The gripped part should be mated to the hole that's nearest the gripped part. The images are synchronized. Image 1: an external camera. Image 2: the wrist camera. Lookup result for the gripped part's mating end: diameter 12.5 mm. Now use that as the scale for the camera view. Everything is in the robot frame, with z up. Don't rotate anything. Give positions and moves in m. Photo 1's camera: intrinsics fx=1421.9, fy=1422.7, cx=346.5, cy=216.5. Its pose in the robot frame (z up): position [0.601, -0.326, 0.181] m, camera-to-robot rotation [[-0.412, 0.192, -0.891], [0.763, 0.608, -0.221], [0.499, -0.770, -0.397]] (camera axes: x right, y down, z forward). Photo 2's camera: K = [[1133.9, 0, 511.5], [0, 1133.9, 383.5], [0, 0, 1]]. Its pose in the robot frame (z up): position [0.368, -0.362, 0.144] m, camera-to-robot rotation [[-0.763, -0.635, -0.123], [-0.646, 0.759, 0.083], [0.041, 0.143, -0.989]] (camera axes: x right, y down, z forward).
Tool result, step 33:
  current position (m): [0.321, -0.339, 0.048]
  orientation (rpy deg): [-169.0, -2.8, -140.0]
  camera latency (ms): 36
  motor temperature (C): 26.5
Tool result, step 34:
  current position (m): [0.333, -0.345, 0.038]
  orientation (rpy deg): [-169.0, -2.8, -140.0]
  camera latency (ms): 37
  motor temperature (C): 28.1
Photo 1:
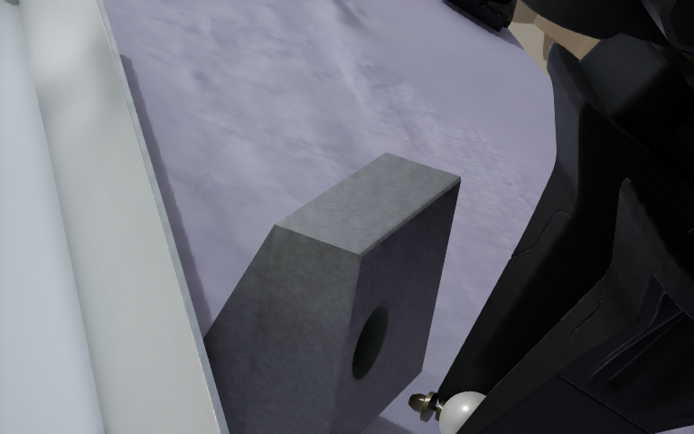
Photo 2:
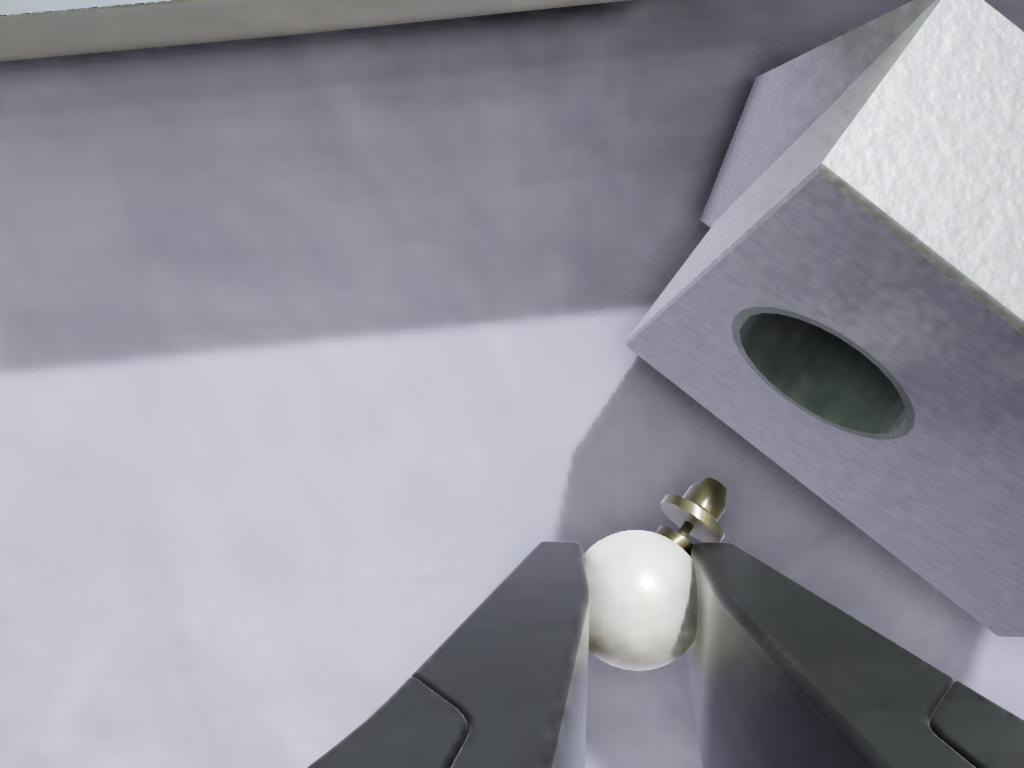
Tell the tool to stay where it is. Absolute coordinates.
[0.333, -0.345, 0.038]
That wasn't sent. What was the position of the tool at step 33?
[0.321, -0.339, 0.048]
